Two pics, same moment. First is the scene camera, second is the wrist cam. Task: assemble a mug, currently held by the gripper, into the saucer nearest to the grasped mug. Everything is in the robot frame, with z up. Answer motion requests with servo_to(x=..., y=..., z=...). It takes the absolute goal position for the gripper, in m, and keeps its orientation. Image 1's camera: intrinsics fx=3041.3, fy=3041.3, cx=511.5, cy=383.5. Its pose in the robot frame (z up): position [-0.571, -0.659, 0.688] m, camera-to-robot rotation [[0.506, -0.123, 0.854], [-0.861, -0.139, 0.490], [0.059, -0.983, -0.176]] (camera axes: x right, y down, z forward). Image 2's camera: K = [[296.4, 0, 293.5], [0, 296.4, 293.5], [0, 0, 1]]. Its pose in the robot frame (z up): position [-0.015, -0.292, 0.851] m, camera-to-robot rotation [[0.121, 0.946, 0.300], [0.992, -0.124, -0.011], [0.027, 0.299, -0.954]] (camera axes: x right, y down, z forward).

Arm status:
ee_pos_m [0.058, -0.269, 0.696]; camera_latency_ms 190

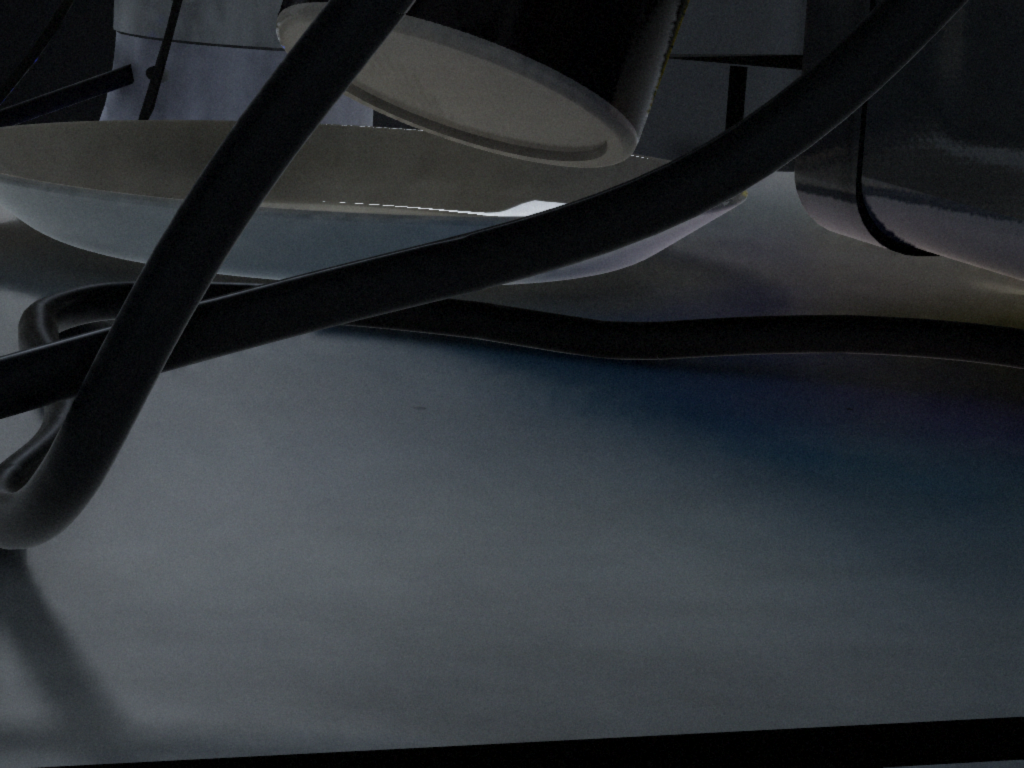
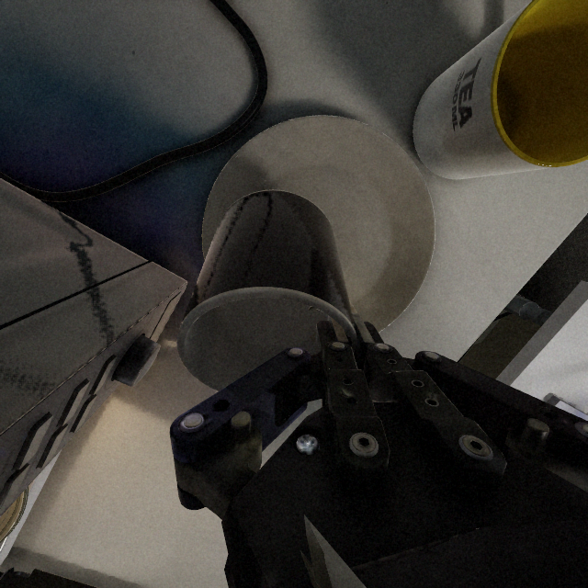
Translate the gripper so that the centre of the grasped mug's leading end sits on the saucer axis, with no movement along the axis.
servo_to(x=0.067, y=-0.235, z=0.696)
